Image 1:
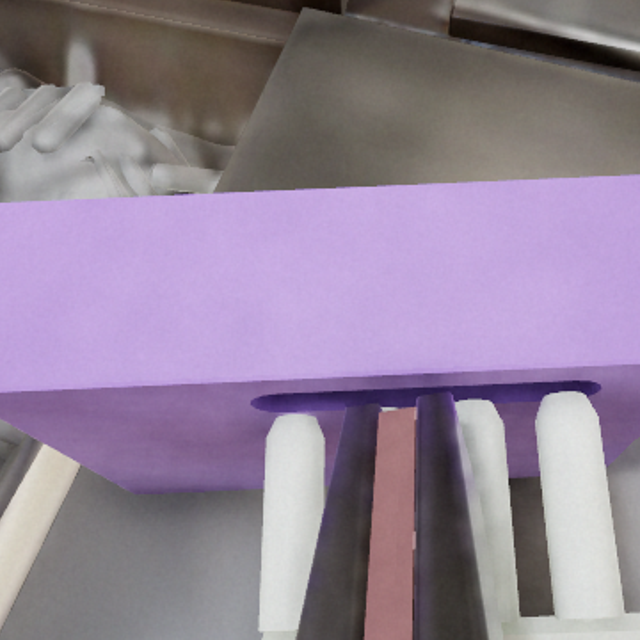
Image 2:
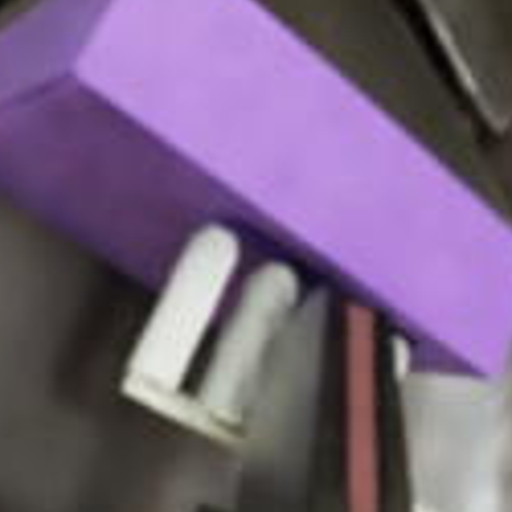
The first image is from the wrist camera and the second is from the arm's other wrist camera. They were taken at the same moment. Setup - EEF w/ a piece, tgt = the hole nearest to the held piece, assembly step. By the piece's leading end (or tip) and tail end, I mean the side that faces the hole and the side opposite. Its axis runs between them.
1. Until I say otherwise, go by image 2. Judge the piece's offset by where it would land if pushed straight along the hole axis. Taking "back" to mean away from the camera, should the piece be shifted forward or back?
forward

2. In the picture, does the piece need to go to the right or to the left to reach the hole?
It needs to go to the right.

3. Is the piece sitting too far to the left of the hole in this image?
Yes

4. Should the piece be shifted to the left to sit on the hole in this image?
No
